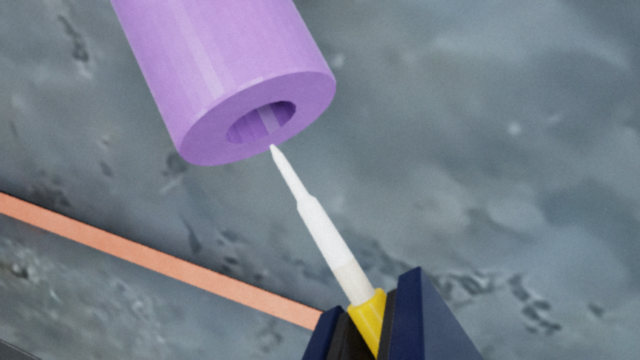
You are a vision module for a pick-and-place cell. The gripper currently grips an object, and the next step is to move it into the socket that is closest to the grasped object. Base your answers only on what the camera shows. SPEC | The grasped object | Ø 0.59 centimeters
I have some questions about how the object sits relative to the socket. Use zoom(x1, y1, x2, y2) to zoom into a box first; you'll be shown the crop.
zoom(100, 30, 430, 360)
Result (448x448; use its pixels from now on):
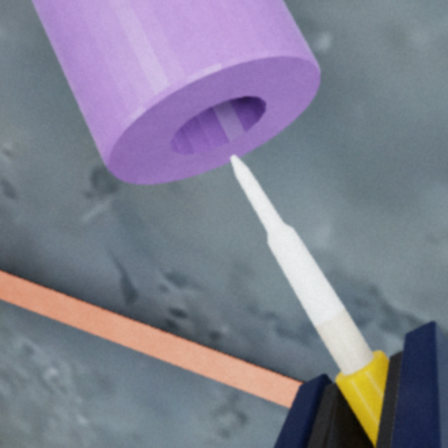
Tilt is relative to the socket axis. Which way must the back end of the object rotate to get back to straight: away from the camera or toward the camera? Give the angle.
Toward the camera, 11°
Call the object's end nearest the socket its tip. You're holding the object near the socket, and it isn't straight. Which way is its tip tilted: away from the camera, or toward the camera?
toward
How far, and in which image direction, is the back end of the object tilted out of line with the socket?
5° to the right
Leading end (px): (232, 156)
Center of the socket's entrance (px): (219, 126)
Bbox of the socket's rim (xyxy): [169, 96, 265, 154]
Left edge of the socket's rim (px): (171, 149)
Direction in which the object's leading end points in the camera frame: [-0.52, -0.86, 0.03]
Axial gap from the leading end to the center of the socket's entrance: 0.5 cm
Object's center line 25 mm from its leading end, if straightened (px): (339, 371)
